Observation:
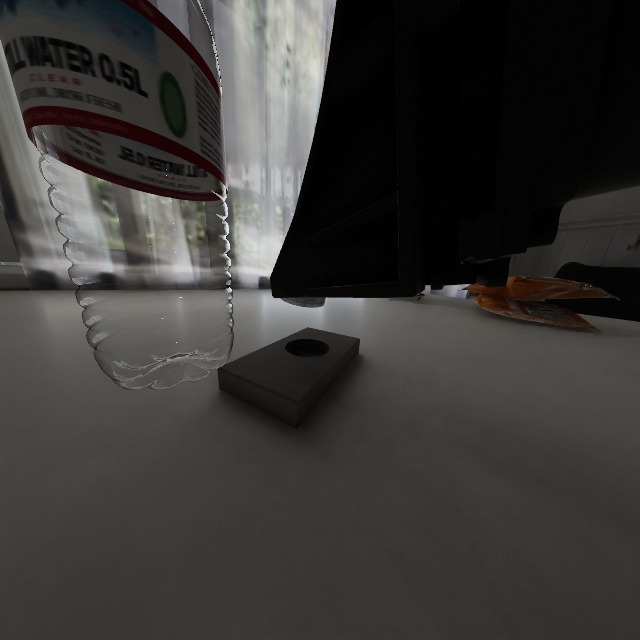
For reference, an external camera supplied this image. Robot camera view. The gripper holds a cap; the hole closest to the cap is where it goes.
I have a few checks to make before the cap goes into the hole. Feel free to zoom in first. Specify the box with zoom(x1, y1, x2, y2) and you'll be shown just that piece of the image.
zoom(250, 270, 350, 370)
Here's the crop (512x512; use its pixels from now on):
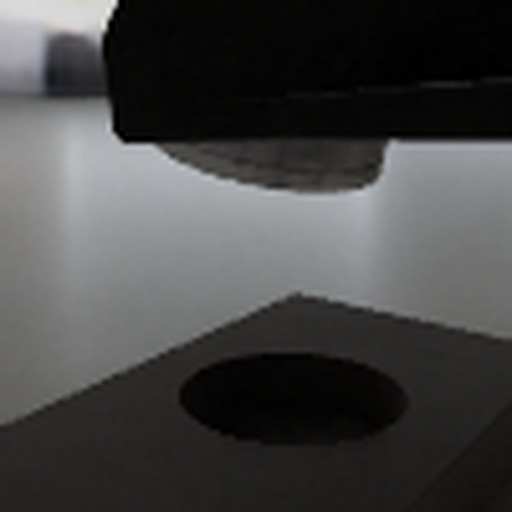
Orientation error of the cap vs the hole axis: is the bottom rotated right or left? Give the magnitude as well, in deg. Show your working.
Bottom at [267, 150]
10 mm back along its center line: [281, 70]
If it were straight, that would be at [270, 67]
The difference has a component of 11.3 px right
At about 8.45 px/mm, that's 11.3 / 8.45 = 1.3 mm
Its tail end leans asin(1.3 / 10) = 7° that way, so its bottom points left
Answer: left, 7°
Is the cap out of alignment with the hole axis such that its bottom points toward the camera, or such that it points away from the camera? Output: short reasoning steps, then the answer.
If it were straight, the cap would be seen about 81° from end-on
It's seen about 73° from end-on
Its tail end leans 81 - 73 = 8° toward the camera, so its bottom points away from the camera
Answer: away
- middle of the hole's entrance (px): [294, 393]
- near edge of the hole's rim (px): [294, 445]
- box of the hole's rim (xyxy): [179, 353, 407, 445]
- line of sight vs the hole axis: 67°
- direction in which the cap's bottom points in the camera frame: [-0.20, 0.91, 0.37]
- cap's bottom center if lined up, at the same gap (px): [305, 153]
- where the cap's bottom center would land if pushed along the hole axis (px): [259, 391]
